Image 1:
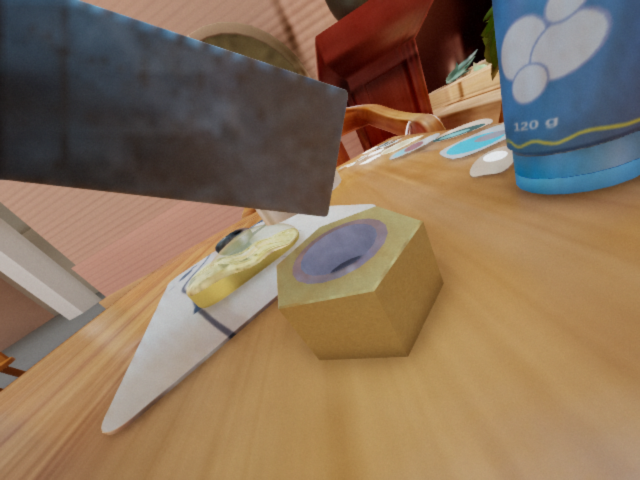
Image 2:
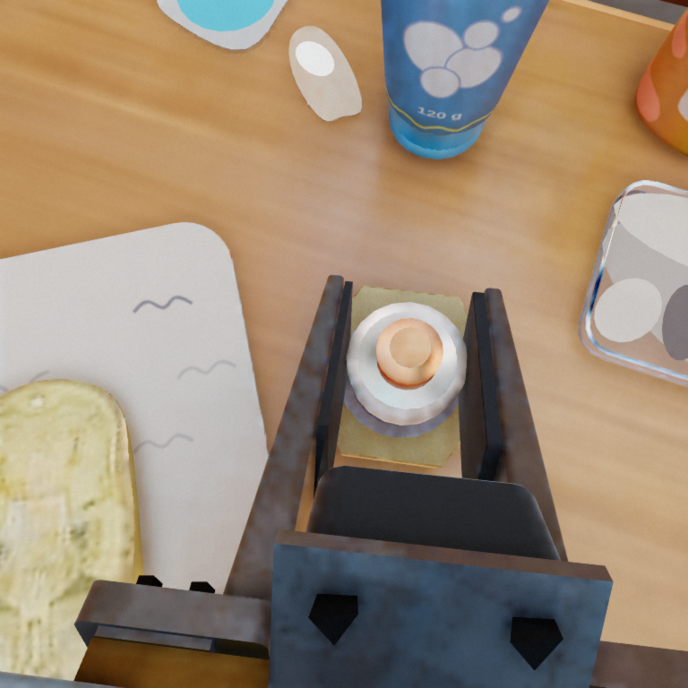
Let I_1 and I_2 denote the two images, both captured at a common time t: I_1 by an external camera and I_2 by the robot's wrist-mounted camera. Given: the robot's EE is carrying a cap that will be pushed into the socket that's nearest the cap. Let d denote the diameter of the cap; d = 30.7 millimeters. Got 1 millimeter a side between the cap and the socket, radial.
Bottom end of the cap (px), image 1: (302, 201)
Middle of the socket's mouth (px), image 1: (336, 246)
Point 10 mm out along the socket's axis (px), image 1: (325, 226)
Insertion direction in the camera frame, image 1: [0.47, 0.80, 0.37]
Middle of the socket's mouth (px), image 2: (401, 373)
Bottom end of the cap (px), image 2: (404, 370)
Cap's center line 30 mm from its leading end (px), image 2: (409, 352)
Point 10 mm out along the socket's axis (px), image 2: (403, 368)
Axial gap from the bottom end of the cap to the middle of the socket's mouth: 22.5 mm
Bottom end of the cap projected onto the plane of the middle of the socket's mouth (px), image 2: (399, 381)
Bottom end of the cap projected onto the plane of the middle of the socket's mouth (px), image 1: (330, 250)

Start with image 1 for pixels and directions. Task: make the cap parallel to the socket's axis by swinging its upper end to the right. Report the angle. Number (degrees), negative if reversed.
1

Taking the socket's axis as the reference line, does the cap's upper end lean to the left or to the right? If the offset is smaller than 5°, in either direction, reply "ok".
ok

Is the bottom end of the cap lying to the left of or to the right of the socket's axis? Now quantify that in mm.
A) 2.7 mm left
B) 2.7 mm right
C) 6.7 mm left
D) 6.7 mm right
A

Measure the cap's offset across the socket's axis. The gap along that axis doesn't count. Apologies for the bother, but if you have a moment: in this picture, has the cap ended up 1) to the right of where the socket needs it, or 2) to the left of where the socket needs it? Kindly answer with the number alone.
2

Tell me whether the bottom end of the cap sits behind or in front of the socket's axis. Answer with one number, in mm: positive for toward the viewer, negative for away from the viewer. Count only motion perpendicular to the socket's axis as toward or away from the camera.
0.0
